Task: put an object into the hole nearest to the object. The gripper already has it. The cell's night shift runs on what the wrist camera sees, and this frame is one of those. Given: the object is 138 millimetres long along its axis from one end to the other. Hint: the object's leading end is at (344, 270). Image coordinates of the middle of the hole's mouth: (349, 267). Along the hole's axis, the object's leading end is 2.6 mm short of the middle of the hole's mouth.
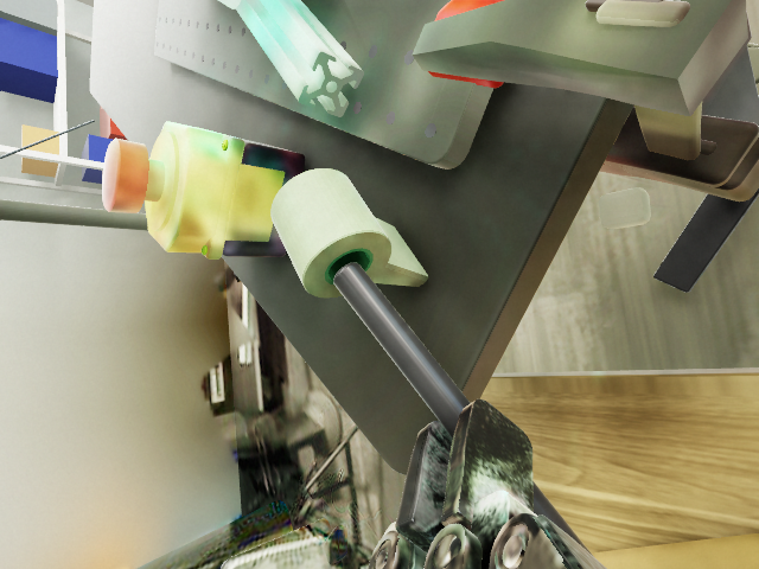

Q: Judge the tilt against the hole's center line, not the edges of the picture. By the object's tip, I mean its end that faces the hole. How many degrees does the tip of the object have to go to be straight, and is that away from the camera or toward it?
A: 13°, away from the camera
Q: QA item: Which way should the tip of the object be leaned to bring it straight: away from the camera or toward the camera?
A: The tip should be leaned 13° away from the camera.
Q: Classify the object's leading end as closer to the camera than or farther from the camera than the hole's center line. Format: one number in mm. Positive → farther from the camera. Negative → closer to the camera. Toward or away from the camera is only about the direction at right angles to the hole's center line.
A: -4
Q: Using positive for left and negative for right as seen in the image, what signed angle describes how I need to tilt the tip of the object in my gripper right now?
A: -8°
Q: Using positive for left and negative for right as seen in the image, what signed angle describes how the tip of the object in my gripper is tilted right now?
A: 8°
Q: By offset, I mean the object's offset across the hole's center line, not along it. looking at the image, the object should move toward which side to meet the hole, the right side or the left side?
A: the right side
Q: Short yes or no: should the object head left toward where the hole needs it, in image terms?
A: No
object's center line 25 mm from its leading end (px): (388, 326)
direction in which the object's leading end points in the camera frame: [-0.61, -0.75, 0.25]
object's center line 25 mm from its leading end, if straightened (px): (376, 328)
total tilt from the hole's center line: 16 degrees
